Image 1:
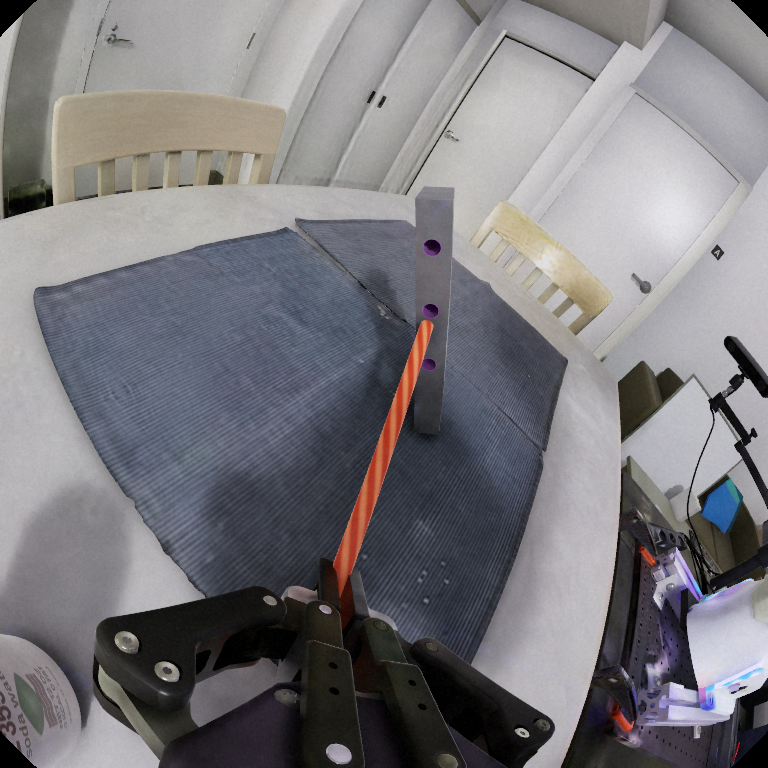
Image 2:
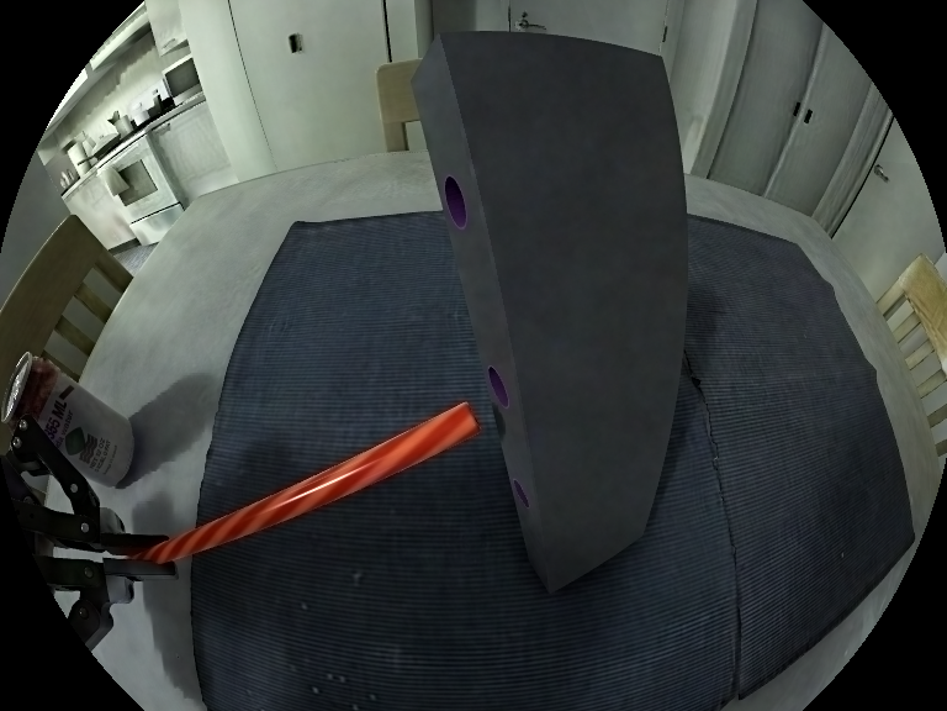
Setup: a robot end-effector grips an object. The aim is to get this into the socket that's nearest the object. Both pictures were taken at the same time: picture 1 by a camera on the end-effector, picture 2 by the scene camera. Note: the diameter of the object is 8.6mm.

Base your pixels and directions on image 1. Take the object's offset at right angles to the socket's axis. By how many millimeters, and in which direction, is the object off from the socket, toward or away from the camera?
6.7 mm away from the camera
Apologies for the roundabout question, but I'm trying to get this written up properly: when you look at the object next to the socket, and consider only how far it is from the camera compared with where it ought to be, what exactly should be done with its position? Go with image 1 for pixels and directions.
Move it closer to the camera
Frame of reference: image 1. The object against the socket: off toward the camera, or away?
away
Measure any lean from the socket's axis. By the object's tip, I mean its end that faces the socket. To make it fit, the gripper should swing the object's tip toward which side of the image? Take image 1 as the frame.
Left
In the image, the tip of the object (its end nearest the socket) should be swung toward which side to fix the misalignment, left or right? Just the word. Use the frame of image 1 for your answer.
left
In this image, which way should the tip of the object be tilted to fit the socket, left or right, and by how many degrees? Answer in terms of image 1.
Left, 5.1 degrees
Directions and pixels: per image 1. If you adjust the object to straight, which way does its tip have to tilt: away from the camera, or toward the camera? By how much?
Away from the camera, 11.6 degrees
